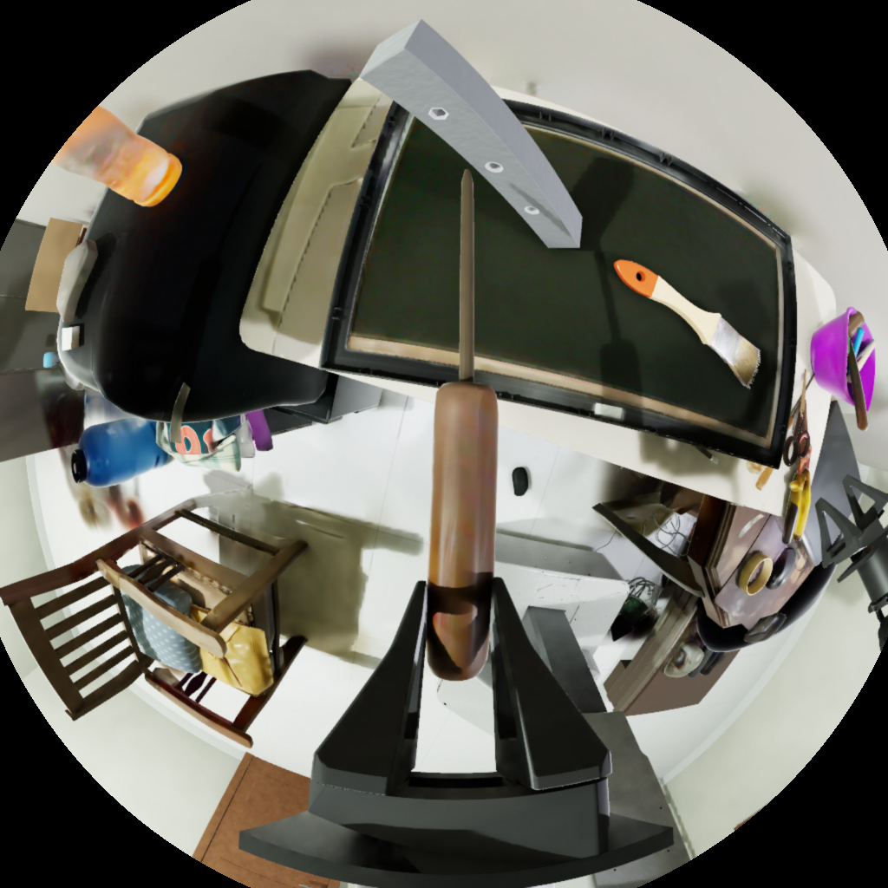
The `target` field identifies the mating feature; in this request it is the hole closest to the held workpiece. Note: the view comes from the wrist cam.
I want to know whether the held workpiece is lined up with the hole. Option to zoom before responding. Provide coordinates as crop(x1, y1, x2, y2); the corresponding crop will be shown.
crop(420, 110, 530, 220)
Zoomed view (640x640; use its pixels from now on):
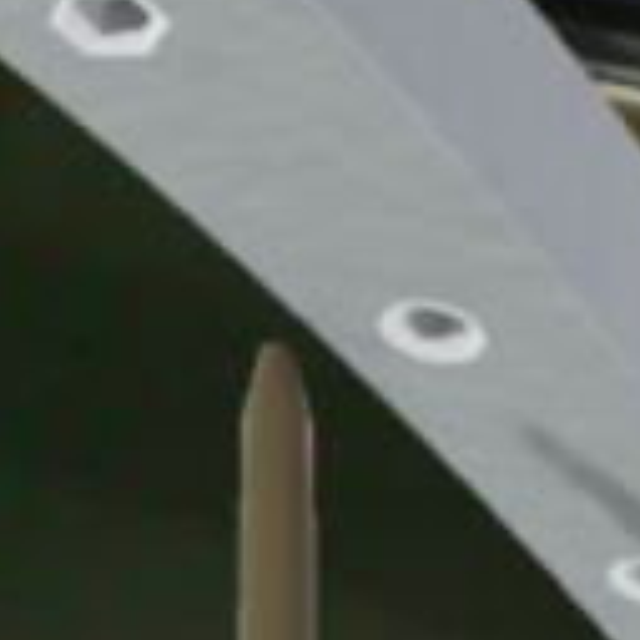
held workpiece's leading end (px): (276, 351)
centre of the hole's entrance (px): (432, 332)
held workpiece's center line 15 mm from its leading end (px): (277, 473)
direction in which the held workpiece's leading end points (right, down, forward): [0.03, -1.00, -0.01]
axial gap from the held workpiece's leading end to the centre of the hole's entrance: 12.8 mm
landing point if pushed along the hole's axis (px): (300, 245)
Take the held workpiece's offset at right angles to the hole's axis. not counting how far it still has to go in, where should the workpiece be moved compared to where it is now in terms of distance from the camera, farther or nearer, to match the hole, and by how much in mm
farther, 9.2 mm
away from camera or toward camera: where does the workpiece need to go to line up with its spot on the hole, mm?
away from camera, 9.2 mm
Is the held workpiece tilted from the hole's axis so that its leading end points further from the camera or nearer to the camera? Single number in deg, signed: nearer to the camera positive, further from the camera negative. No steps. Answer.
-9.6
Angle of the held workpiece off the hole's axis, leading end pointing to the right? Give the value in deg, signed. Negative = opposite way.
-8.7
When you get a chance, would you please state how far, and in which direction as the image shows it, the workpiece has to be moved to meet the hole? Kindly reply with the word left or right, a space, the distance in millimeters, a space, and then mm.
right 12.5 mm
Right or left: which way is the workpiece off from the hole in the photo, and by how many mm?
Left, 12.5 mm
